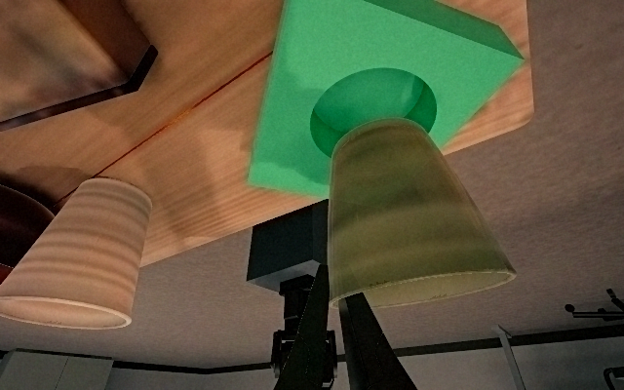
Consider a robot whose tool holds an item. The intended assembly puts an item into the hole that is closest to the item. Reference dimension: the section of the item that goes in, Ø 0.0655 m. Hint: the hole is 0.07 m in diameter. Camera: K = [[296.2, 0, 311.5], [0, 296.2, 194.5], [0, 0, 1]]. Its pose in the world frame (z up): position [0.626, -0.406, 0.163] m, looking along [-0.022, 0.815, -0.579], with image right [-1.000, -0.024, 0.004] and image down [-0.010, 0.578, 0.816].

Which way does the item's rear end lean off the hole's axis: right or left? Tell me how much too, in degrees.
right, 4 degrees
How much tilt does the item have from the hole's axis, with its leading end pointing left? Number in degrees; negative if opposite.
4
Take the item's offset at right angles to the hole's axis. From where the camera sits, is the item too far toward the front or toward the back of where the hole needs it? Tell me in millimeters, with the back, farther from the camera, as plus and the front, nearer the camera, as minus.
+11.1 mm
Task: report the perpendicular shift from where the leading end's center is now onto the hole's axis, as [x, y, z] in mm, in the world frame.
[4.4, -10.2, 0.0]
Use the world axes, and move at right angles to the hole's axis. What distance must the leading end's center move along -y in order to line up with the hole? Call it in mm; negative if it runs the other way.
10.2
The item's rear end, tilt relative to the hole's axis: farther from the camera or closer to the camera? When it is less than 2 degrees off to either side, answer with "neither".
farther
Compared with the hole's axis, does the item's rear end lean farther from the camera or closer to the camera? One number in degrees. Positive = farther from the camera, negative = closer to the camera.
9
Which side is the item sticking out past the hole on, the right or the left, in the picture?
right
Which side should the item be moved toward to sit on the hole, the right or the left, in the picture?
left
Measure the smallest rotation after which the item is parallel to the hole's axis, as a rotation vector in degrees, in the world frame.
[7, 6, 0]
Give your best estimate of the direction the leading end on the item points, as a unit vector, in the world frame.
[0.11, -0.13, -0.99]
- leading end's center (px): (377, 148)
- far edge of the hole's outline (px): (378, 164)
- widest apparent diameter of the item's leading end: 95 px
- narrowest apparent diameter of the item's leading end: 52 px
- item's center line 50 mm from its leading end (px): (398, 228)
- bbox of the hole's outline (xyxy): [309, 67, 436, 165]
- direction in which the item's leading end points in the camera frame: [-0.11, -0.88, 0.46]
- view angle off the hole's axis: 43 degrees
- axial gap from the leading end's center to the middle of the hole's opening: 8.1 mm
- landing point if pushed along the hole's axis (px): (375, 138)
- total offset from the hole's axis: 11.1 mm
